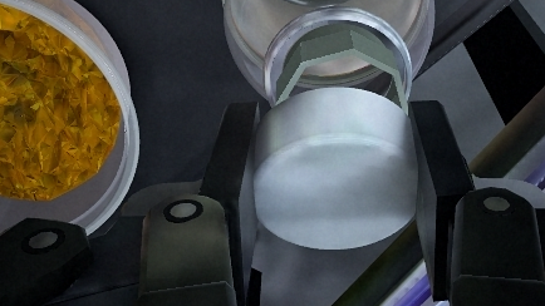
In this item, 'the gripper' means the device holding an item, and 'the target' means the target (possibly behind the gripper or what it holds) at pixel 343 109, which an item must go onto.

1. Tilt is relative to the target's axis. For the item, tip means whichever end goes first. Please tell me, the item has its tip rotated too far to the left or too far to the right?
Too far to the right.
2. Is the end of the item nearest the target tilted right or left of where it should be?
right
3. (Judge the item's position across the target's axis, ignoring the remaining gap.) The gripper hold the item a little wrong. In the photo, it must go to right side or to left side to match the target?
Right side
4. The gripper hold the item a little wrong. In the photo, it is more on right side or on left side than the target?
Left side
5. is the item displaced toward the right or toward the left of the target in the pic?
toward the left
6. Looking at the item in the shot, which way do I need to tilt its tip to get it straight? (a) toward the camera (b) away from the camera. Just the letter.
b
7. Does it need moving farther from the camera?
No.
